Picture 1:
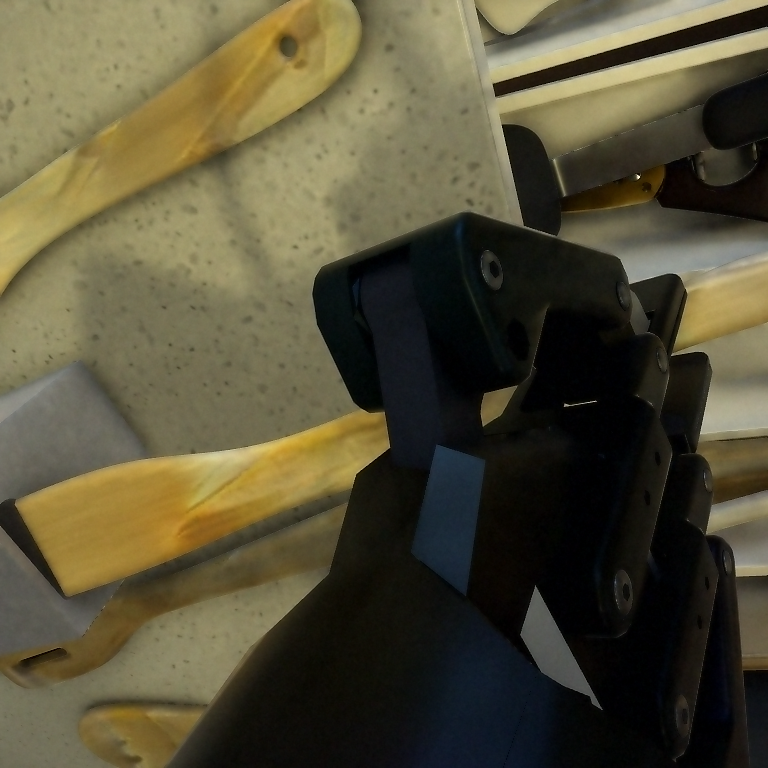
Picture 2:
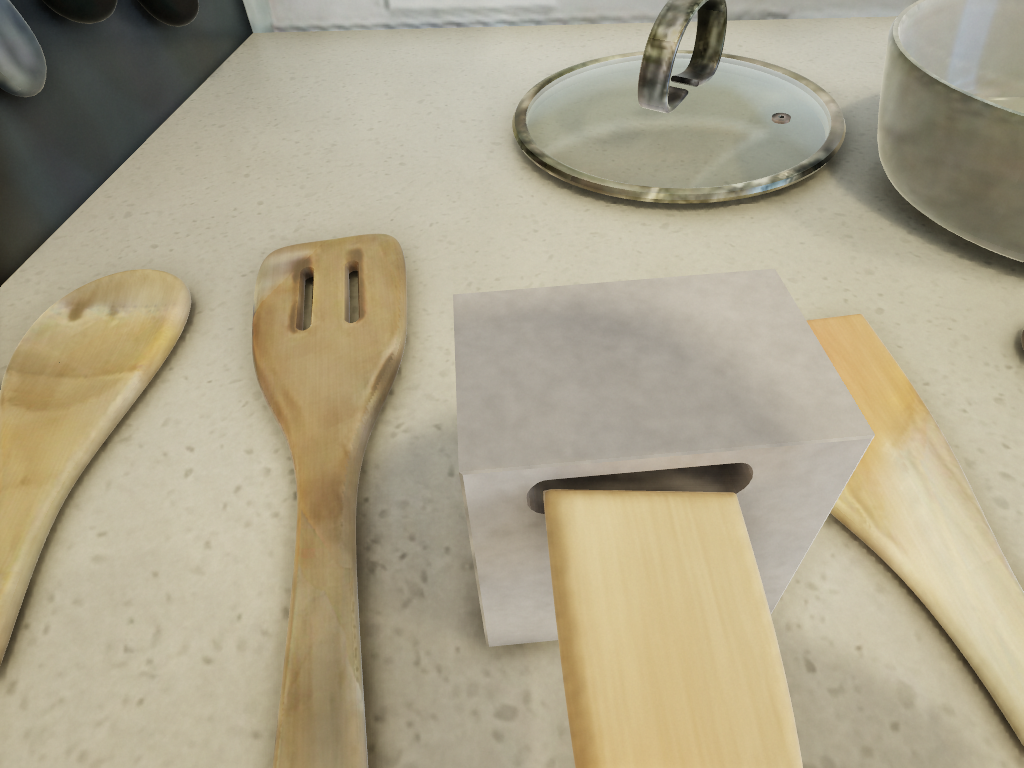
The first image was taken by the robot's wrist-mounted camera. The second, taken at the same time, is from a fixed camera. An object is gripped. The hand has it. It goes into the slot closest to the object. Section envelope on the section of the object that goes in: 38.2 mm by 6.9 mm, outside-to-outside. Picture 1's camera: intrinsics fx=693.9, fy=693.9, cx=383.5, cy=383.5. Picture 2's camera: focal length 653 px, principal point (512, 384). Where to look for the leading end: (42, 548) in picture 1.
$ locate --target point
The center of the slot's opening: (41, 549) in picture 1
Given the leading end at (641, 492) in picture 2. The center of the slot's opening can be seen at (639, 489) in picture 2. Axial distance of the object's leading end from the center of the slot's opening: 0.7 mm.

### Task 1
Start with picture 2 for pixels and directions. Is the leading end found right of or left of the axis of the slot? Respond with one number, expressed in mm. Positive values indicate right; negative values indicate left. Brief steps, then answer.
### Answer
Leading end at (641, 492), slot at (639, 489)
Gap along the axis ≈ 0.7 mm
Pushed straight in, it lands at (640, 489)
Its miss has a component of 0.9 px right
Scale that way ≈ 5.43 px/mm
Offset = 0.9 / 5.43 = 0.2 mm
=> 0.2

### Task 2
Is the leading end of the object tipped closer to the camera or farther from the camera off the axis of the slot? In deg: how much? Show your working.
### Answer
Leading end at (641, 492)
30 mm back along its center line: (678, 663)
If it were straight, that would be at (684, 654)
The difference has a component of 9.5 px farther from the camera
At about 2.31 px/mm, that's 9.5 / 2.31 = 4.1 mm
Its rear end leans asin(4.1 / 30) = 8° that way, so its leading end points closer to the camera
=> closer, 8 degrees

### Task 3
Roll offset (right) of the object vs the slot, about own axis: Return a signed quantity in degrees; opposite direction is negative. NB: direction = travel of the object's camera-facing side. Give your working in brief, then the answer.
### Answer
Across its leading end, its midline runs from (543, 490) to (733, 494)
Matched to the slot, that would run from (540, 501) to (741, 483)
So it's rolled about 13° right
=> 13

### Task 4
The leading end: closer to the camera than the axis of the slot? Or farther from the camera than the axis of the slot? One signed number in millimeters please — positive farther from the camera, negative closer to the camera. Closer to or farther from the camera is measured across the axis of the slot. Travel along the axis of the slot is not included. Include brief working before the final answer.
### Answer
Picture 2: leading end at (641, 492), slot at (639, 489)
Picture 1: leading end at (42, 548), slot at (41, 549)
Let g be the gap along the axis, d the offset away from picture 2's camera, and s the offset to the right in picture 2
s ≈ 0.2 mm
In picture 2 it looks 0.6 mm out along the axis: 0.84 g + 0.54 d = 0.6
In picture 1 it looks -0.2 mm across the axis (down is positive): -0.68 d - 0.73 s = -0.2
Solving: g = 0.7 mm, d = 0.1 mm
=> 0.1
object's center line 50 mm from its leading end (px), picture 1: (161, 502)
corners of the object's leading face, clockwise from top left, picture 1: (10, 503), (21, 497), (73, 591), (64, 600)
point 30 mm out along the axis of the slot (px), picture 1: (104, 531)
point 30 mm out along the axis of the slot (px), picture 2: (682, 650)
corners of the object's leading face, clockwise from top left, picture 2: (547, 483), (739, 487), (726, 500), (539, 497)
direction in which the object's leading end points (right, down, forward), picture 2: [-0.08, -0.81, 0.58]
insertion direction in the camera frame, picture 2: [-0.08, -0.72, 0.69]
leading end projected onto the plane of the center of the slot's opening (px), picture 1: (41, 549)
